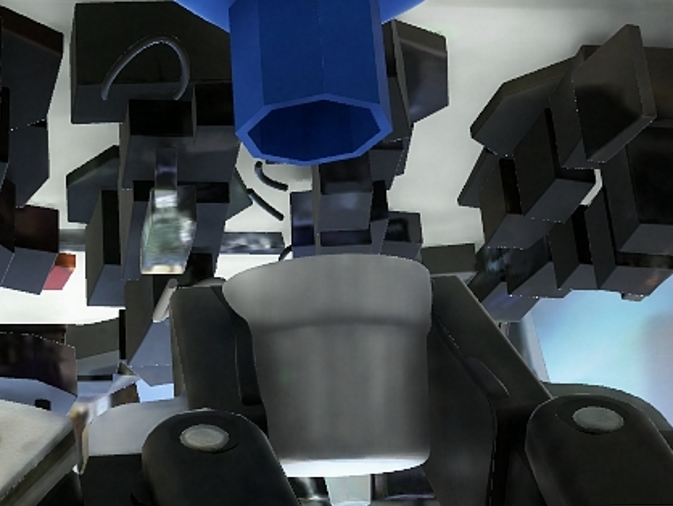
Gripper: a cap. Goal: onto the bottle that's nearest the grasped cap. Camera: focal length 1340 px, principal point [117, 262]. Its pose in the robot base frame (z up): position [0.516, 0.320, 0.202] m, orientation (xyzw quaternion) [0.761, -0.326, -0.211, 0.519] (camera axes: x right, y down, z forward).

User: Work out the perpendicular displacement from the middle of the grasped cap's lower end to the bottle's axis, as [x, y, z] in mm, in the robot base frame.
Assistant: [0.1, -0.2, 0.0]
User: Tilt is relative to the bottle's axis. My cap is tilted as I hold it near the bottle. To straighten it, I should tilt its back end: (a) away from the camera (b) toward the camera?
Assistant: b
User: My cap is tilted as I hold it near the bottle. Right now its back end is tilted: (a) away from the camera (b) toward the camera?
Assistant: a
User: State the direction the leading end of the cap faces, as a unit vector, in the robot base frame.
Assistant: [0.07, 0.09, -0.99]
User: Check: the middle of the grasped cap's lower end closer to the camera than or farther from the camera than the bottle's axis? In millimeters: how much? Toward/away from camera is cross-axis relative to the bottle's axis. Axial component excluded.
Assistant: 0.1 mm closer
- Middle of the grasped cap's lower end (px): [324, 280]
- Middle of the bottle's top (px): [313, 131]
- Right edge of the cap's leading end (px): [429, 272]
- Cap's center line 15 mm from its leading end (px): [333, 401]
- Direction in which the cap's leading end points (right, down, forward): [-0.04, -0.96, 0.26]
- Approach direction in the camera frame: [-0.02, -0.93, 0.37]
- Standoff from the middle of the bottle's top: 20.6 mm
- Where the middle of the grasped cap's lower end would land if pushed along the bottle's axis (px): [312, 131]
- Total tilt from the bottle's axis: 7°
